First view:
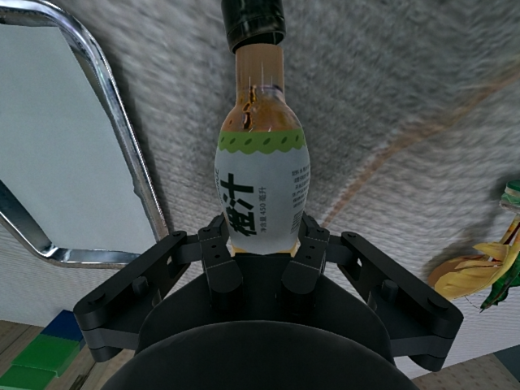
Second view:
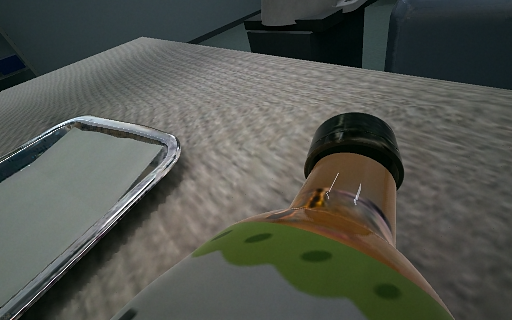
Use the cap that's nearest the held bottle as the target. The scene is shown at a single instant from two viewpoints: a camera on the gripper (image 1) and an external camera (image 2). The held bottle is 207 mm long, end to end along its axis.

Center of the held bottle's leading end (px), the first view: [259, 52]
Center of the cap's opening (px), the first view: [257, 45]
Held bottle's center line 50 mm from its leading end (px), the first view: [261, 145]
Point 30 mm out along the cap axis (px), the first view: [267, 106]
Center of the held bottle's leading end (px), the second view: [350, 183]
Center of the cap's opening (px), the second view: [350, 177]
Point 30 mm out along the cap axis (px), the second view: [347, 261]
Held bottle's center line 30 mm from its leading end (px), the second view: [325, 266]
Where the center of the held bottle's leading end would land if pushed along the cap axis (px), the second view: [351, 176]
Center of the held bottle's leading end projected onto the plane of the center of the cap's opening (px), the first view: [257, 44]

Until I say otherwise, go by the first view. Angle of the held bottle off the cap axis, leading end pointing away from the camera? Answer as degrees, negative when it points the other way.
2

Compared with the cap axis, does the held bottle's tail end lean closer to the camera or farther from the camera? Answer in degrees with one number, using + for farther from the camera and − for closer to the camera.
-2

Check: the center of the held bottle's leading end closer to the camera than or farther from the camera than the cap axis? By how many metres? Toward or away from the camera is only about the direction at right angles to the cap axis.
0.000 m
